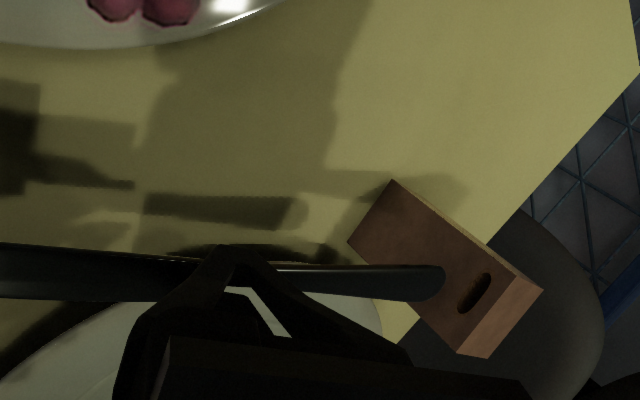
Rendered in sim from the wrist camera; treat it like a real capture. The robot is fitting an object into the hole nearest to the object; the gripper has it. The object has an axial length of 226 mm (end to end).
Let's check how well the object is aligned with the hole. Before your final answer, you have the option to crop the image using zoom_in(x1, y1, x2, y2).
zoom_in(320, 150, 570, 400)
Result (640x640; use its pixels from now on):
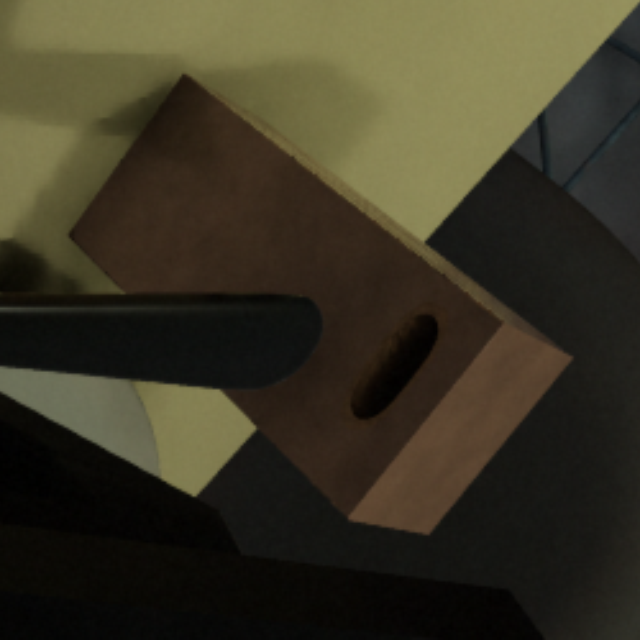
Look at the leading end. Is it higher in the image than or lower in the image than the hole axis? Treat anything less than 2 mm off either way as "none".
none
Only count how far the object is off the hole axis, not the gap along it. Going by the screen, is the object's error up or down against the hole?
The error is down on the screen.
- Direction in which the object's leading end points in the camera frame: [0.83, 0.12, 0.55]
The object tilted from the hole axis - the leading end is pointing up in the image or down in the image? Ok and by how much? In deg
Up, 13°
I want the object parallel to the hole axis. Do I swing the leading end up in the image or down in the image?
Down
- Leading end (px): (315, 344)
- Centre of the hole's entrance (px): (393, 366)
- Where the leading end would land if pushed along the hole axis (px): (375, 367)
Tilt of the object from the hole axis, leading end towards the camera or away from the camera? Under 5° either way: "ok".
Towards
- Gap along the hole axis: 25 mm
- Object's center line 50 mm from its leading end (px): (98, 336)
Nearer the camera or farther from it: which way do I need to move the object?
Nearer the camera.
